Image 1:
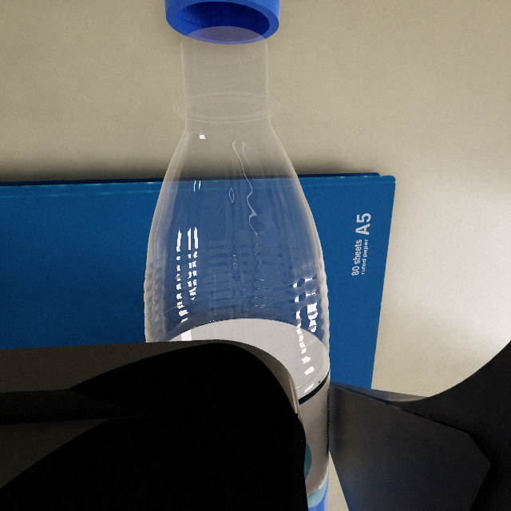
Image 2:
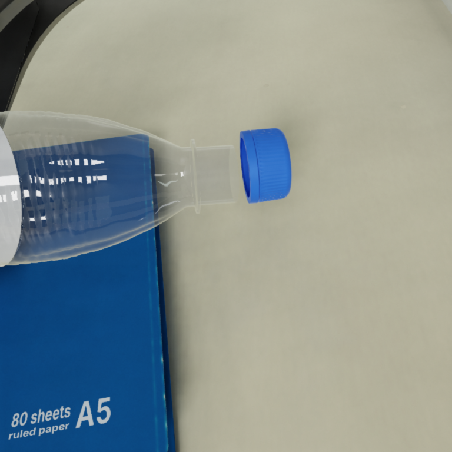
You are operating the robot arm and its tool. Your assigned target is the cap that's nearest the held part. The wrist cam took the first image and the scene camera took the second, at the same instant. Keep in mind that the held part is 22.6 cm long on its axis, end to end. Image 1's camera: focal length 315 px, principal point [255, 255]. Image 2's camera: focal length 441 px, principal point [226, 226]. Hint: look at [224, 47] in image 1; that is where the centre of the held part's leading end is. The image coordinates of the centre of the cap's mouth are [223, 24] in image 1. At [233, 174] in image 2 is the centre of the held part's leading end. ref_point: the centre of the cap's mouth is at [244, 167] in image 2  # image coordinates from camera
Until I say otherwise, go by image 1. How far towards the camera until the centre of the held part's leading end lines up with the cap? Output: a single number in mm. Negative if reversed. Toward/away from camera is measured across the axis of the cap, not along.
2
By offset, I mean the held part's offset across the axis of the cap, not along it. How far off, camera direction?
2 mm too far from the camera.
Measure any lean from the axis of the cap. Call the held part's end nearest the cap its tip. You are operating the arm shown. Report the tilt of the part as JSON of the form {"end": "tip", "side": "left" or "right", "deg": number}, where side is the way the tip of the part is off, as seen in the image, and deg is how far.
{"end": "tip", "side": "left", "deg": 3}
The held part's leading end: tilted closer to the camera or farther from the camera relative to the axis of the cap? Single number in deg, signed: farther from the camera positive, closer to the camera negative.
5
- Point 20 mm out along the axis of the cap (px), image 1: [223, 101]
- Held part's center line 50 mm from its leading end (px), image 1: [233, 218]
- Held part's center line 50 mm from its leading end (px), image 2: [116, 182]
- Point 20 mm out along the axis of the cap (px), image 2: [199, 173]
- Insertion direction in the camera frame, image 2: [0.99, -0.13, 0.05]
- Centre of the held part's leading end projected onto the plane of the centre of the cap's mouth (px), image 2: [245, 172]
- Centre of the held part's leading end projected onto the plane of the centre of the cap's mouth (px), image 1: [224, 27]
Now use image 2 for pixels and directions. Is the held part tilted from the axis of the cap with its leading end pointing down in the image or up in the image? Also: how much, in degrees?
Down, 3°
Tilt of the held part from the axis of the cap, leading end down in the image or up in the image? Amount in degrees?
Down, 3°
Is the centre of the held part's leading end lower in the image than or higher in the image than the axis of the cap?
Lower
